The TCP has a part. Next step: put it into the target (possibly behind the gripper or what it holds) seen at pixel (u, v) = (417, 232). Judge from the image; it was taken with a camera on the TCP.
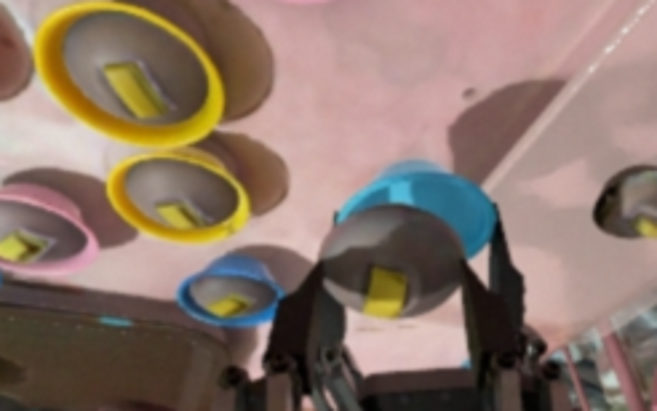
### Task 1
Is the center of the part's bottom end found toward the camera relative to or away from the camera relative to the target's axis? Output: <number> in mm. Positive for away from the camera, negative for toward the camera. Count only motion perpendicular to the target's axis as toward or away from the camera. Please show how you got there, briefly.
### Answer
Leading end at (393, 239), target at (417, 232)
Gap along the axis ≈ 9.3 mm
Pushed straight in, it lands at (392, 223)
Its miss has a component of 11.4 px toward the camera
Scale that way ≈ 1.35 px/mm
Offset = 11.4 / 1.35 = 8.4 mm
Final answer: -8.4

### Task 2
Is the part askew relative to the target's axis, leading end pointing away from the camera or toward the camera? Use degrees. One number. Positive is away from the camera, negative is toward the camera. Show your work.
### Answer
If it were straight, the part would be seen about 52° from end-on
It's seen about 39° from end-on
Its tail end leans 52 - 39 = 13° toward the camera, so its leading end points away from the camera
Final answer: 13

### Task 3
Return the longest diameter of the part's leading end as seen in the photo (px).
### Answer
93 px

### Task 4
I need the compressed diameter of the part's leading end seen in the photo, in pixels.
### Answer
73 px

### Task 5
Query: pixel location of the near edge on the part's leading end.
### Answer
(389, 200)

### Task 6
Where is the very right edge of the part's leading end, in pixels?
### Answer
(440, 235)

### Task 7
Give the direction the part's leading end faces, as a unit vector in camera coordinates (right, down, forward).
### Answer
[-0.04, -0.63, 0.78]
